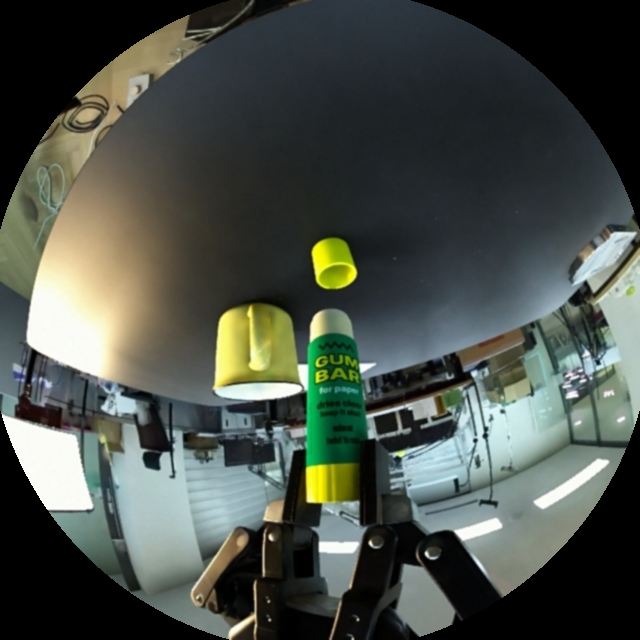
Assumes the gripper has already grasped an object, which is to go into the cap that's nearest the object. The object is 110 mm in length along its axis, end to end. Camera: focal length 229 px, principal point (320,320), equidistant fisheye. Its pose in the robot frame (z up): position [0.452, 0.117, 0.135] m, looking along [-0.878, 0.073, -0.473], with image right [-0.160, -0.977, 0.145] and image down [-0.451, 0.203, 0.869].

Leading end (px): (330,321)
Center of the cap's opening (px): (336,276)
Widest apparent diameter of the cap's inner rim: 36 px
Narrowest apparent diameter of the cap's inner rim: 22 px
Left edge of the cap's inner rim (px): (318,280)
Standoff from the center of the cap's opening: 35.2 mm
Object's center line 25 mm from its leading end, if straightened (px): (337,355)
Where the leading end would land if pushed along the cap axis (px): (322,280)
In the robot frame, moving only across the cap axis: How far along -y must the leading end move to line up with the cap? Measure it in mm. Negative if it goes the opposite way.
10.9
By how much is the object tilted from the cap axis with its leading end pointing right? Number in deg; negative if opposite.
4.4
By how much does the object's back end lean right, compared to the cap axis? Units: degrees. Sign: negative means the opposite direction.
-4.4
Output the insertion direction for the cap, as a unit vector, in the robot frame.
[0.00, 0.00, -1.00]
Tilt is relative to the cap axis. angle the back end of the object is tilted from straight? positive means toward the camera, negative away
+17.3°
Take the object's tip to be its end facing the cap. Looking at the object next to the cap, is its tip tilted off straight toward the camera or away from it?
Its tip is tilted off away from the camera.
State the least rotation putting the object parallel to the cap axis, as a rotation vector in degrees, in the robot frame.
[5, -17, 0]
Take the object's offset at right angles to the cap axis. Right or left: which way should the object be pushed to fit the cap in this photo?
It should be pushed to the right.
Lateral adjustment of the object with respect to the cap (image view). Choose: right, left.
Right
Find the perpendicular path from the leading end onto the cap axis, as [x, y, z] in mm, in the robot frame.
[1.6, -10.9, 0.0]
